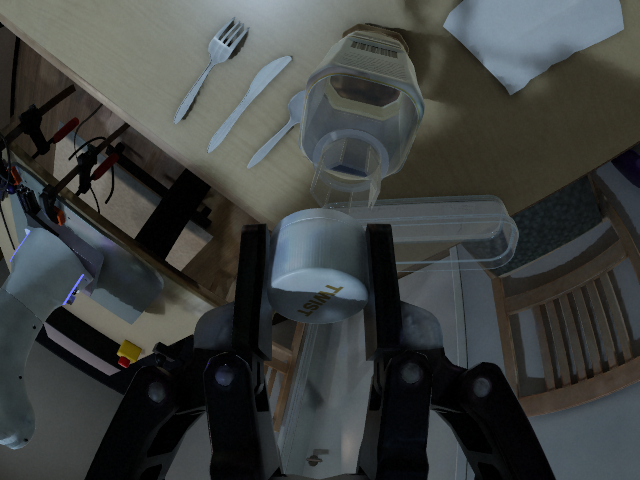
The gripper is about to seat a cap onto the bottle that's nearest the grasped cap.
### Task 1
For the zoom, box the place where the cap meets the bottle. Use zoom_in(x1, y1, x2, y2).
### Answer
zoom_in(230, 100, 460, 330)
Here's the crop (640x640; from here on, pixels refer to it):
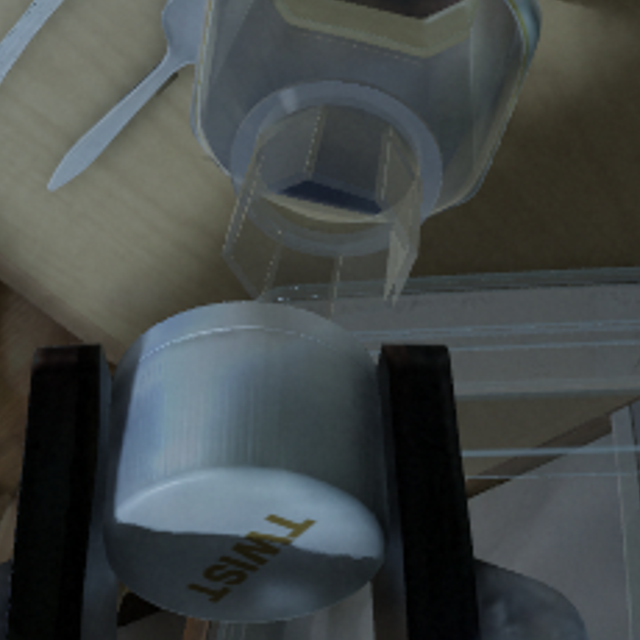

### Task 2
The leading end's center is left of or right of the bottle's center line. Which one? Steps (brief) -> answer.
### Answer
Leading end at (244, 402), bottle at (317, 255)
Gap along the axis ≈ 24.9 mm
Pushed straight on, it lands at (278, 269)
Its miss has a component of 34.3 px left
Scale that way ≈ 7.42 px/mm
Offset = 34.3 / 7.42 = 4.6 mm
Answer: left

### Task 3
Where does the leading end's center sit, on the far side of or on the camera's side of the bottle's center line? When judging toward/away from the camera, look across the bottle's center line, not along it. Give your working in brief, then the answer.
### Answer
Leading end at (244, 402), bottle at (317, 255)
Gap along the axis ≈ 24.9 mm
Pushed straight on, it lands at (278, 269)
Its miss has a component of 22.6 px away from the camera
Scale that way ≈ 5.74 px/mm
Offset = 22.6 / 5.74 = 3.9 mm
Answer: far side

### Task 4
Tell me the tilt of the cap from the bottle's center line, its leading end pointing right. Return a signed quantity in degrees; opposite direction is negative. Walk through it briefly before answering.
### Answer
Leading end at (244, 402)
20 mm back along its center line: (242, 546)
If it were straight, that would be at (208, 543)
The difference has a component of 33.6 px right
At about 9.74 px/mm, that's 33.6 / 9.74 = 3.4 mm
Its rear end leans asin(3.4 / 20) = 10° that way, so its leading end points left
Answer: -10
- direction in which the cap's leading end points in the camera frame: [0.01, -0.73, 0.68]
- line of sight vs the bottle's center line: 38 deg
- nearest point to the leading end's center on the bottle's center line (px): (289, 389)
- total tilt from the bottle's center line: 10 deg
